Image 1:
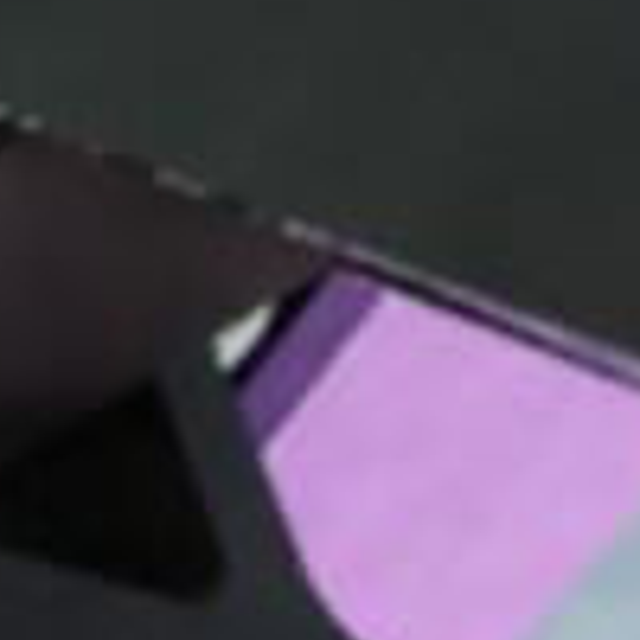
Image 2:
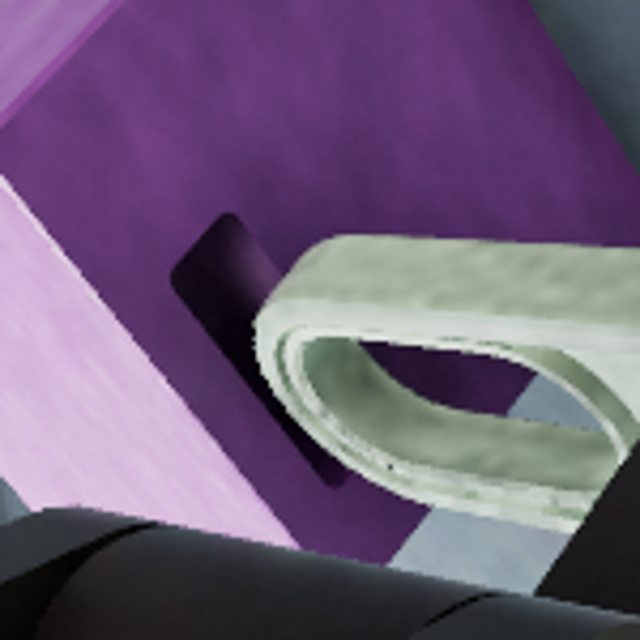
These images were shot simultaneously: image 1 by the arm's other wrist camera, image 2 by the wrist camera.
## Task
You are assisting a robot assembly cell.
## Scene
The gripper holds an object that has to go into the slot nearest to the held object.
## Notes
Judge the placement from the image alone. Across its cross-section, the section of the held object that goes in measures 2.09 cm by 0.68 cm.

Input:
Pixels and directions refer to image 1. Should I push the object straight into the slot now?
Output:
Not yet. Swing the object's rear end 8 deg down in the image and 3 deg farther from the camera, pivoting on its leading end. Then push it straight in.
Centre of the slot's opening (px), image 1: (235, 331)
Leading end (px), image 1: (224, 326)
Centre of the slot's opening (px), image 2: (282, 353)
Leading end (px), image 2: (295, 360)
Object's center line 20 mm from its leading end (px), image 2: (514, 389)
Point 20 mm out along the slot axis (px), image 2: (469, 357)
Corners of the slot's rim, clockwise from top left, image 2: (229, 204), (392, 423), (334, 496), (163, 277)
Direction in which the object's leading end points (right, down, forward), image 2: [-0.65, -0.12, 0.75]
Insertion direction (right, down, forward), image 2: [-0.55, -0.04, 0.84]
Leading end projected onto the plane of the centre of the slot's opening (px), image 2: (283, 360)
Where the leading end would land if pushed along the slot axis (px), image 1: (239, 329)
